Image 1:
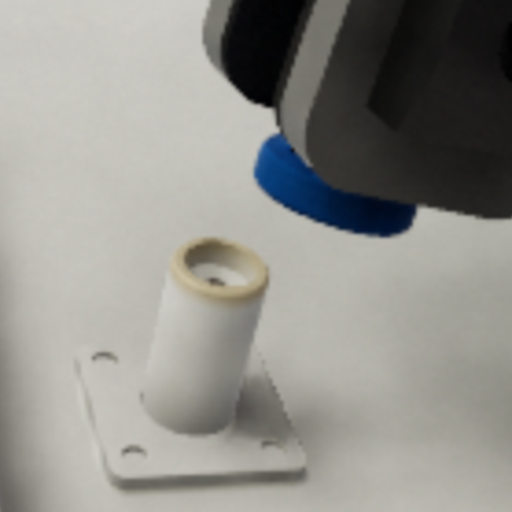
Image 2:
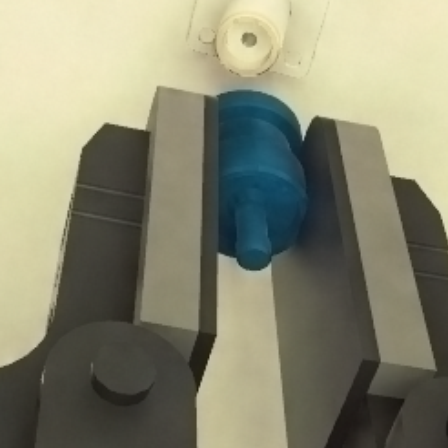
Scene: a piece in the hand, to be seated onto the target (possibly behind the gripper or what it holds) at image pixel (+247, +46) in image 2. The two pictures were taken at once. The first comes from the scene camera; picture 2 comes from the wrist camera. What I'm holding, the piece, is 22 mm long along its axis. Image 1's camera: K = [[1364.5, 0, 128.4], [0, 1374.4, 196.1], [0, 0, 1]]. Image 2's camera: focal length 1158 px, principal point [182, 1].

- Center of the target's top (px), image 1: [220, 263]
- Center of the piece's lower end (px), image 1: [330, 203]
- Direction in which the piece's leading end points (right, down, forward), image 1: [-0.26, 0.91, 0.32]
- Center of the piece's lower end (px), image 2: [243, 133]
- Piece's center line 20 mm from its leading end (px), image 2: [251, 248]
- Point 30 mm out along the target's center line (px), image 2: [217, 155]
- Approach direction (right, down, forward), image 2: [0.15, -0.32, 0.94]
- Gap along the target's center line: 4.4 mm
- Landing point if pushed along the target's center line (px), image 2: [246, 118]
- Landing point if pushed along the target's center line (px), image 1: [318, 247]
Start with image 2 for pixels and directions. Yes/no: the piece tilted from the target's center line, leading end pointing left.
Yes
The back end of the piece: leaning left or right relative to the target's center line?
Right
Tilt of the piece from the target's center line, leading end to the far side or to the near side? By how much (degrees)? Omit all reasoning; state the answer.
Near side, 10°
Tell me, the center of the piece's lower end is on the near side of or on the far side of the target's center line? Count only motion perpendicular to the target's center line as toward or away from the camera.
Far side
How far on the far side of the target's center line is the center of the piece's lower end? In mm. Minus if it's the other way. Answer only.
9.4
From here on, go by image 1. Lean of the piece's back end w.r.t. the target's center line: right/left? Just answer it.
Right
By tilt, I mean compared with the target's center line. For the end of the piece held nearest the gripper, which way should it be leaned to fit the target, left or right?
left
